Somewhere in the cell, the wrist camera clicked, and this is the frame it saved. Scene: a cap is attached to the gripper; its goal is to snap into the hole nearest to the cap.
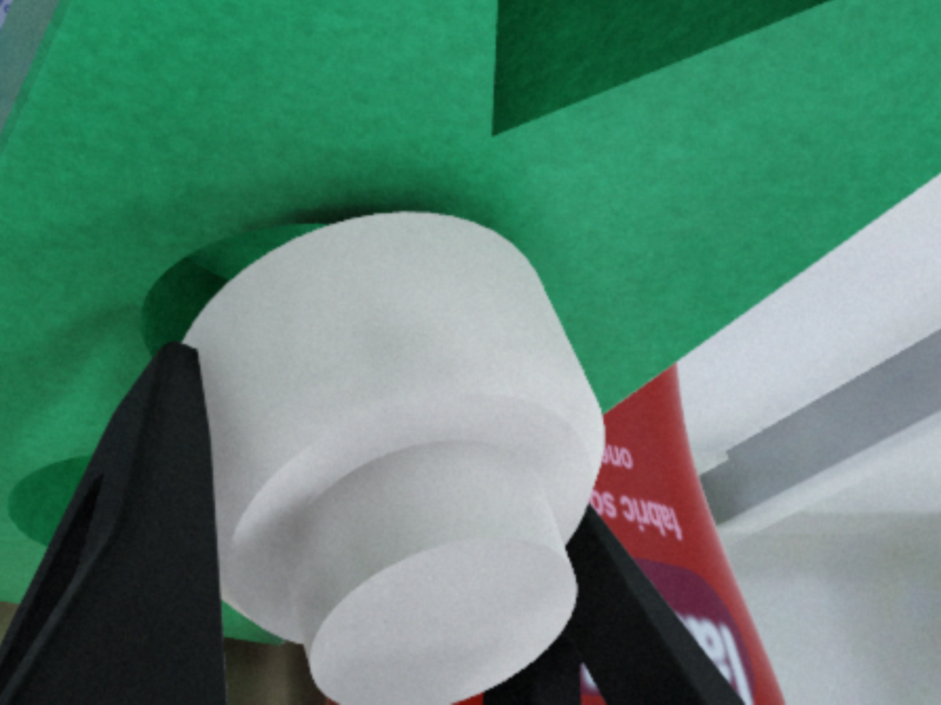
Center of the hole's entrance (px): [314, 329]
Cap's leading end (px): [361, 369]
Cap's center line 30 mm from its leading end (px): [433, 599]
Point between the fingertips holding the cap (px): [359, 452]
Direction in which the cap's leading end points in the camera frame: [-0.21, -0.56, 0.81]
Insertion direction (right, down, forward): [0.00, -0.75, 0.66]
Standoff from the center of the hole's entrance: 13.6 mm
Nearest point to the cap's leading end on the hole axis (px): [313, 425]
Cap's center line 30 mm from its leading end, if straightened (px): [366, 639]
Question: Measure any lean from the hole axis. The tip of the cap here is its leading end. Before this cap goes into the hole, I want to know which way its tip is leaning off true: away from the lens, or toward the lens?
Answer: Away from the lens
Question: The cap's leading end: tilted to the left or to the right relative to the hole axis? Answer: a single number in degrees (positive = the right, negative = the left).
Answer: -12
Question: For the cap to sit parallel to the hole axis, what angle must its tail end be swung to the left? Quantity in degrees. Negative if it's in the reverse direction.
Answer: 12
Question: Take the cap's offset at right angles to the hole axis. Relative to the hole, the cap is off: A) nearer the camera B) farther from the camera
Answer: A
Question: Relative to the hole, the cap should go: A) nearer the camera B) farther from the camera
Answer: B
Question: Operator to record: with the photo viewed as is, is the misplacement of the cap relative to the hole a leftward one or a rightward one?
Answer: Rightward
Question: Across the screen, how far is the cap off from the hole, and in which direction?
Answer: 5.8 mm to the right
